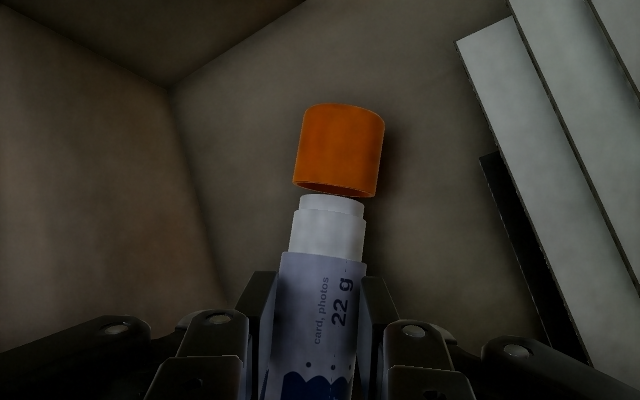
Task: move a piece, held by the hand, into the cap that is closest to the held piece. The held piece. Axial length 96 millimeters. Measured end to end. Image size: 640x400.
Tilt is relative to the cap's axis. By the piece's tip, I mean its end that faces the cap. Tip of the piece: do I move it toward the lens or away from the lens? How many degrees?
Toward the lens, 7°
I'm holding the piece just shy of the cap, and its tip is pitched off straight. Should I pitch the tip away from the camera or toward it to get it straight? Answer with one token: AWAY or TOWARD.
TOWARD
